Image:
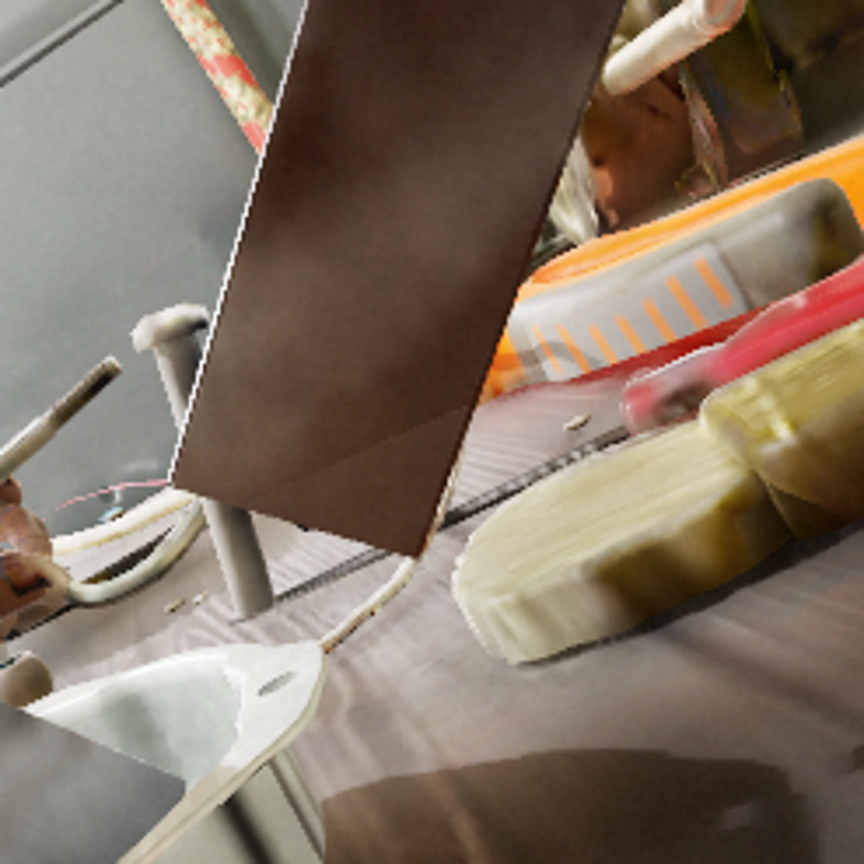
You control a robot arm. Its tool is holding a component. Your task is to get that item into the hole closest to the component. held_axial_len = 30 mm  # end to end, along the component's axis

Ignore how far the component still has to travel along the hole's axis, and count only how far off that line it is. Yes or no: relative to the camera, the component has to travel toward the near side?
Yes
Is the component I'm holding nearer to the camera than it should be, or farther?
It's farther than it should be.
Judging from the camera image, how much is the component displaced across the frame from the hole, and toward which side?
1.9 mm toward the right
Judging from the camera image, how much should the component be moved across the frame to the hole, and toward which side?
1.9 mm toward the left
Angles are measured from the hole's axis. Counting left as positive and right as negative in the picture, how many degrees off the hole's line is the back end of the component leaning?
-12°
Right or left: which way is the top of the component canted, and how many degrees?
Right, 12 degrees
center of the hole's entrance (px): (278, 683)
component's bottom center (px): (258, 611)
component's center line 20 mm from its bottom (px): (197, 415)
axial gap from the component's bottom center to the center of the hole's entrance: 6.8 mm
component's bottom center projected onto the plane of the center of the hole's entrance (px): (291, 668)
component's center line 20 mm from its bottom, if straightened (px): (156, 435)
